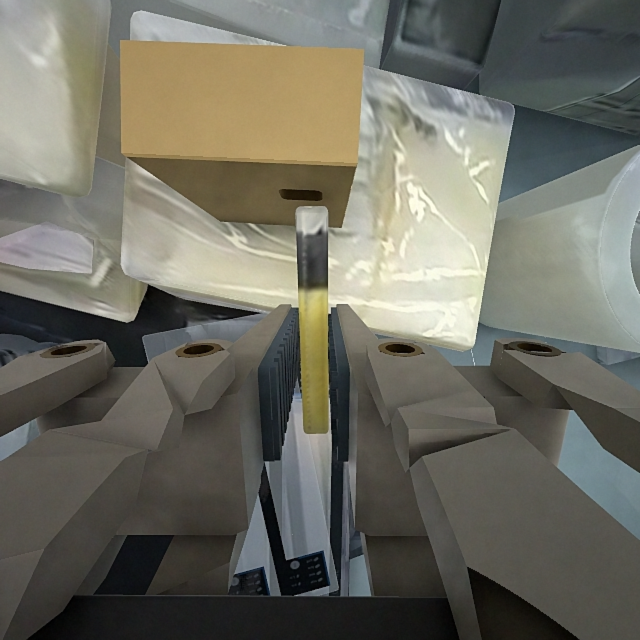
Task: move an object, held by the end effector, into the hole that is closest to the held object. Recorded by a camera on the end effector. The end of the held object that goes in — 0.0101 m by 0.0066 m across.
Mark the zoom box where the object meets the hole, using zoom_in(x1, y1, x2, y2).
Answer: zoom_in(210, 160, 390, 340)
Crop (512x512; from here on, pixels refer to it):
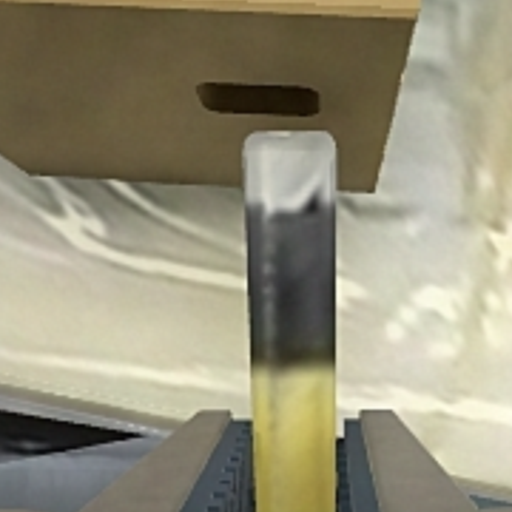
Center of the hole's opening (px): (259, 100)
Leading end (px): (289, 132)
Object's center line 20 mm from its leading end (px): (293, 316)
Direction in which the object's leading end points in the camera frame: [-0.01, -0.95, -0.32]
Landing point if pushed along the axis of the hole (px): (291, 99)

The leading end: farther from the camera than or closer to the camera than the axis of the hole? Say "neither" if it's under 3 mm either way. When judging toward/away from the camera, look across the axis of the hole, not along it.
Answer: neither

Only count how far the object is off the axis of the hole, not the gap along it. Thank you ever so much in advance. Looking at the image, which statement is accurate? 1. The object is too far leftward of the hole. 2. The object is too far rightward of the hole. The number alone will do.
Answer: 2

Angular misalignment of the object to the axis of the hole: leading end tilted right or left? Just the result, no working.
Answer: Left

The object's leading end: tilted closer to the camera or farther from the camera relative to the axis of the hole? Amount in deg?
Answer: 13 deg closer
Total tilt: 14 deg
